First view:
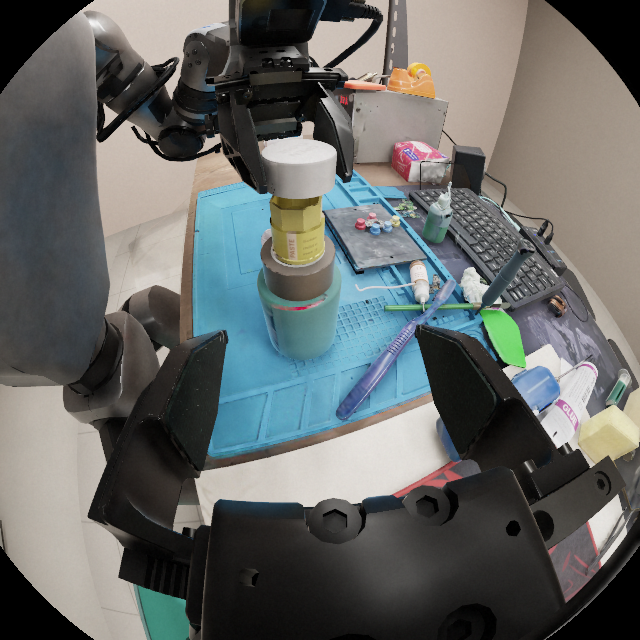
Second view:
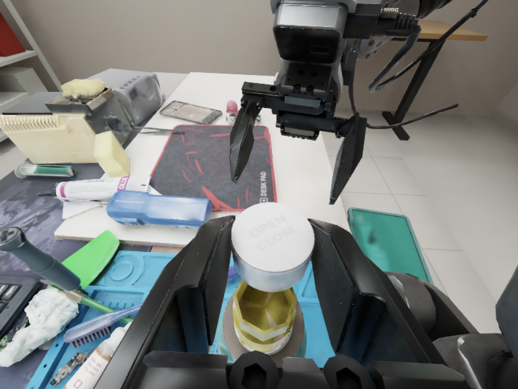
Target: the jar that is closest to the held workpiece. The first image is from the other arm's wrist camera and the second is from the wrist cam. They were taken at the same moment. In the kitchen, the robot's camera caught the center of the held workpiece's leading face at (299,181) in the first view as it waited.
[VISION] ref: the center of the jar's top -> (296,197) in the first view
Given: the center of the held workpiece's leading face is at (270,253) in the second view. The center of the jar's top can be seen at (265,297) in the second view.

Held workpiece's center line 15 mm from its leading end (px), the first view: (298,154)
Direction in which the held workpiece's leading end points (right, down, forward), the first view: [-0.03, 0.56, 0.83]
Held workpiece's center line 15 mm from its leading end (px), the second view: (272,235)
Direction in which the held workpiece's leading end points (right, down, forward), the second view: [-0.02, 0.72, 0.70]
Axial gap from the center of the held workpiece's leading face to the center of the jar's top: 0.016 m
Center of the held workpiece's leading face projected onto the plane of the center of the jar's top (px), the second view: (268,269)
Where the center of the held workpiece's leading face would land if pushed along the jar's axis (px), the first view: (300,209)

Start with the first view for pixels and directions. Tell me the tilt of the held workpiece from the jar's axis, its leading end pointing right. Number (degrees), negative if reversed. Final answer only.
-1

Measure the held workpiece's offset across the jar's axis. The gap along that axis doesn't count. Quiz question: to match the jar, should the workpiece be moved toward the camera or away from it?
Away from it
